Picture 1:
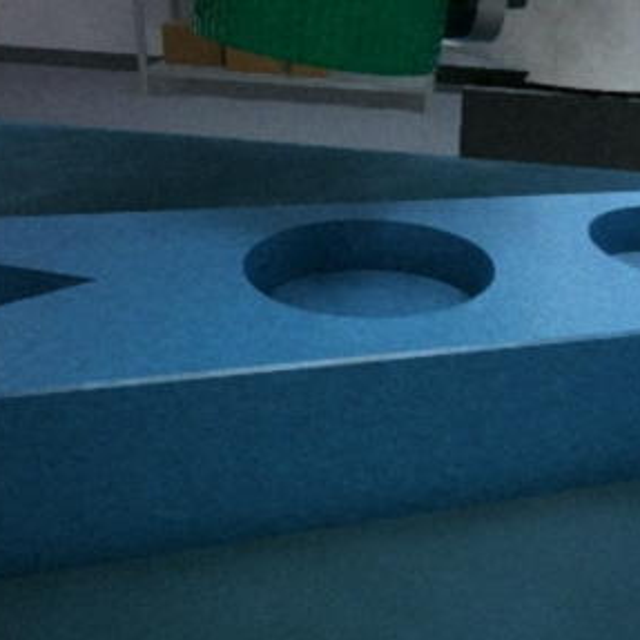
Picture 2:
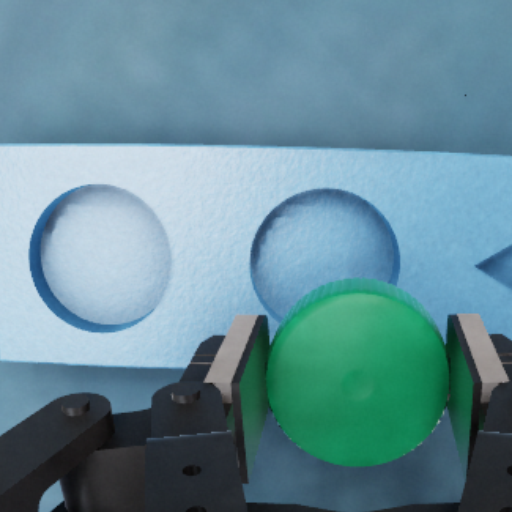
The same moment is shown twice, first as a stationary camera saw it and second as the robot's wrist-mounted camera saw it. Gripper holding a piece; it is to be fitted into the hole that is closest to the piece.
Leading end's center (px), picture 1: (317, 46)
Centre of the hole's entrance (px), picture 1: (371, 262)
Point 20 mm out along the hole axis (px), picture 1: (372, 147)
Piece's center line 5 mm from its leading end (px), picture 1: (321, 16)
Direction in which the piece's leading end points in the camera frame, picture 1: [-0.19, 0.89, 0.41]
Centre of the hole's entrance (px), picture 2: (325, 264)
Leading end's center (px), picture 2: (358, 363)
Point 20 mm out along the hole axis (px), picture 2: (332, 275)
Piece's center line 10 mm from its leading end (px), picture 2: (357, 375)
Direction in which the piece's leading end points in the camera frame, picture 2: [0.01, -0.09, 1.00]
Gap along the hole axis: 32.5 mm
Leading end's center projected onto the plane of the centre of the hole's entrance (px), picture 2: (343, 331)
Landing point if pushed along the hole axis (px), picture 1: (320, 224)
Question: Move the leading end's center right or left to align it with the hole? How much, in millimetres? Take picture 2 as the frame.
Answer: 5.0 mm left
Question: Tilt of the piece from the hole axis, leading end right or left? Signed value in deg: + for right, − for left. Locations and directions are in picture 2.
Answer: 7
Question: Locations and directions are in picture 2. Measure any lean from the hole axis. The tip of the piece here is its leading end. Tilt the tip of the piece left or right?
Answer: Left
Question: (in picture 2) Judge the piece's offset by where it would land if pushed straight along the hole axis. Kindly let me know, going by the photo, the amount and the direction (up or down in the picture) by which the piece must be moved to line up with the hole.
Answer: Up, 19.4 mm
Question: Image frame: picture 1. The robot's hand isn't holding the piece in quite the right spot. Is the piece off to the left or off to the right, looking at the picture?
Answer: It's off to the left.
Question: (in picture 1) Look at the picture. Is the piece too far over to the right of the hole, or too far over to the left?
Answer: left
